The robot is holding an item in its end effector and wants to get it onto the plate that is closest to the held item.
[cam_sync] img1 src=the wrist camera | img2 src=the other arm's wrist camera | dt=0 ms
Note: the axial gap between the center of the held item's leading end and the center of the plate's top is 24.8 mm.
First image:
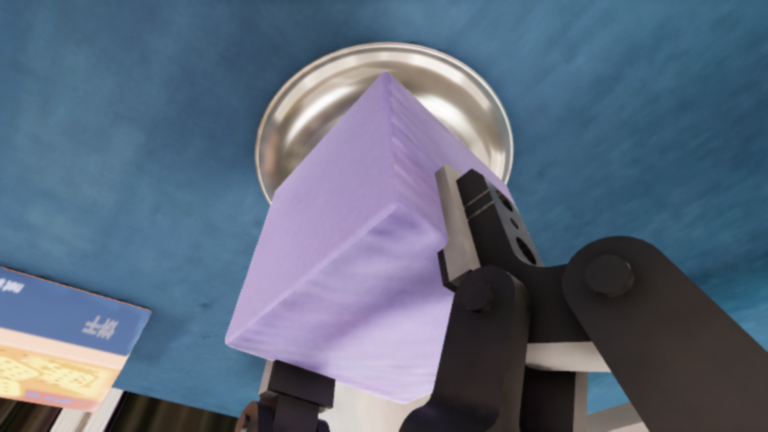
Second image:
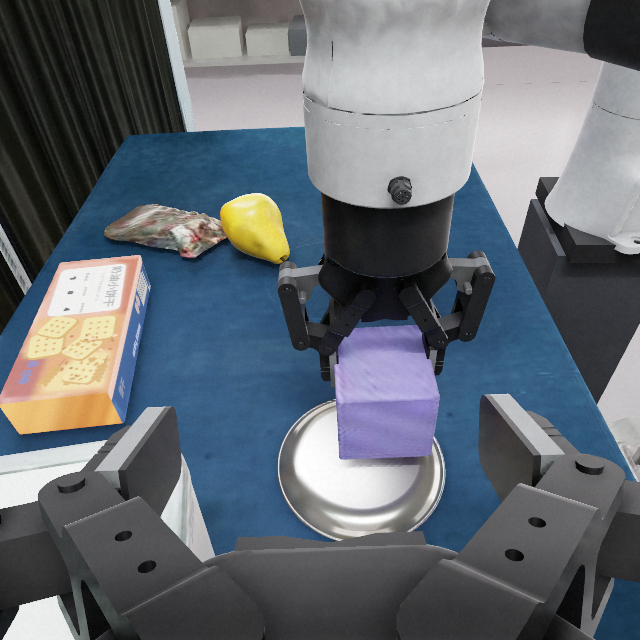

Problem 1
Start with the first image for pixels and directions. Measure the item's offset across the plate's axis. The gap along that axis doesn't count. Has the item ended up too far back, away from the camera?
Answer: No
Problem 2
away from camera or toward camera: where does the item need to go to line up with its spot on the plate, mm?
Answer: away from camera, 21.9 mm
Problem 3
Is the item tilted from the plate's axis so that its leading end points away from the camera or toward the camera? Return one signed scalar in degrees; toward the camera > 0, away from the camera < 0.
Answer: 0
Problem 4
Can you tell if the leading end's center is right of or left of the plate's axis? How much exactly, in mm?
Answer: Right, 2.3 mm
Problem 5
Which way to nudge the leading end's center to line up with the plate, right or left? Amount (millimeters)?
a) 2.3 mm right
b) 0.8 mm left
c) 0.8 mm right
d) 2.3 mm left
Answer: d
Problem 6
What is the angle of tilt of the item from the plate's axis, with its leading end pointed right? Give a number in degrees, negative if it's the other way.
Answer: 1
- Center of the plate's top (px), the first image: (386, 192)
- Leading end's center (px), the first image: (390, 187)
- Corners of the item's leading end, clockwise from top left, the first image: (385, 67), (506, 183), (394, 262), (274, 190)
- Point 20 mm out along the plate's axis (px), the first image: (388, 217)
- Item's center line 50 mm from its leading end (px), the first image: (397, 280)
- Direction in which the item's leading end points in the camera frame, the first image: [-0.03, -0.67, 0.74]
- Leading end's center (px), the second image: (380, 420)
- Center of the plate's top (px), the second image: (360, 453)
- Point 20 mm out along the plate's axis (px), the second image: (361, 439)
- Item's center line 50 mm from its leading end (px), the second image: (382, 379)
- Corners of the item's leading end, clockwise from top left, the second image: (335, 387), (416, 384), (431, 456), (339, 460)
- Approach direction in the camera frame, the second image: [0.03, 0.74, 0.68]
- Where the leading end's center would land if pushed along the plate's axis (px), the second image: (378, 437)
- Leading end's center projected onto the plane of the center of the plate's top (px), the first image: (388, 156)
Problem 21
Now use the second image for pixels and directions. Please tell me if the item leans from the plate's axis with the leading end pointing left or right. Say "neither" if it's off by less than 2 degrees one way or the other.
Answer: neither
